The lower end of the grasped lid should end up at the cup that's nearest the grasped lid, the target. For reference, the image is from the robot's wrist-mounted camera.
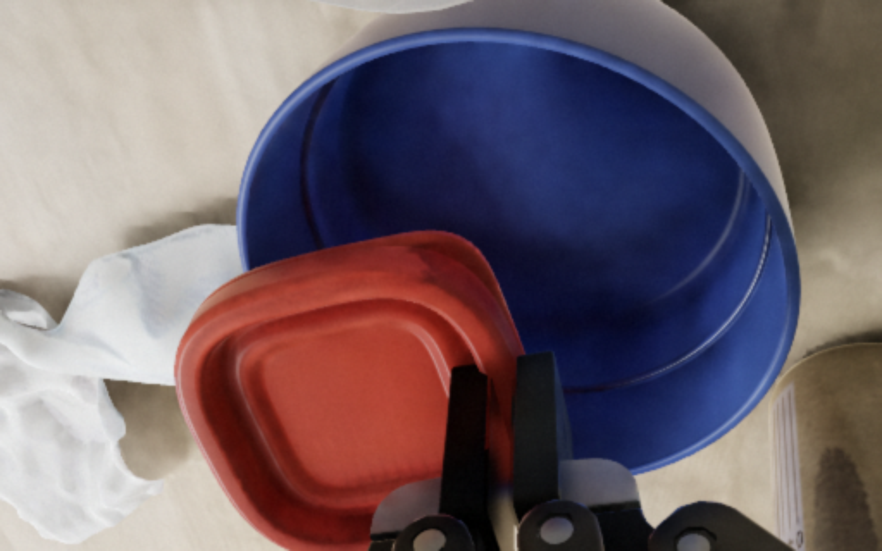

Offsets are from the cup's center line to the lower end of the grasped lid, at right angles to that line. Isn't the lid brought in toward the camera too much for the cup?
No
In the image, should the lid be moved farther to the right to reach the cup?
Yes
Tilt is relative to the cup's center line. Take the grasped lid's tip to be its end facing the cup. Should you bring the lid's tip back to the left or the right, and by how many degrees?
The right, 5°
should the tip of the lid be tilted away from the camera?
no
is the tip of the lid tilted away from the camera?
yes
